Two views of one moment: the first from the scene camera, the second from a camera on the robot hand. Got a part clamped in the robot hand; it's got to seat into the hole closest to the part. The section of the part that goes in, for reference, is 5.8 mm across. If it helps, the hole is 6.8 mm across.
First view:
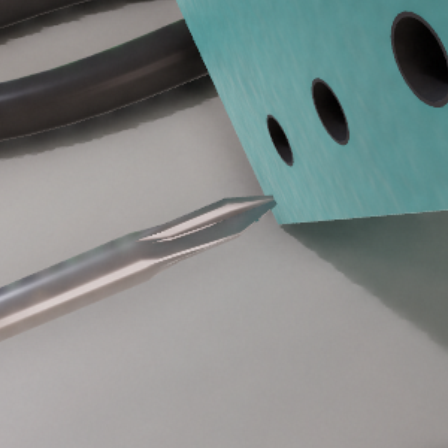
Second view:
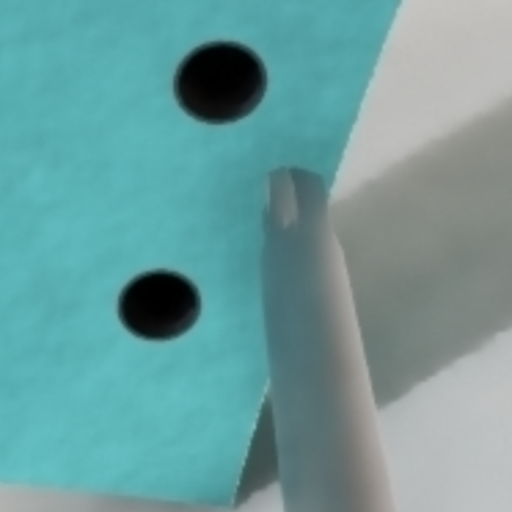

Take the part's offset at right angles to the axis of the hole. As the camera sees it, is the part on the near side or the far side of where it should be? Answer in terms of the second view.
the far side
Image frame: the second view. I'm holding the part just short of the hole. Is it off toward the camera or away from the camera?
It's off away from the camera.
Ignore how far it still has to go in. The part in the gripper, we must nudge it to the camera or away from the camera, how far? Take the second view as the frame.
To the camera, 5.5 mm.
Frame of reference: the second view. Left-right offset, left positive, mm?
-4.8 mm
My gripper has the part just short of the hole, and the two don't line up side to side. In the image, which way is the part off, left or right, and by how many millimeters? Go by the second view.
Right, 4.8 mm
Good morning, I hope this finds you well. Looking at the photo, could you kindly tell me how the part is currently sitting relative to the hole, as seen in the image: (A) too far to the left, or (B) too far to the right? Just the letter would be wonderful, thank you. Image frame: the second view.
B
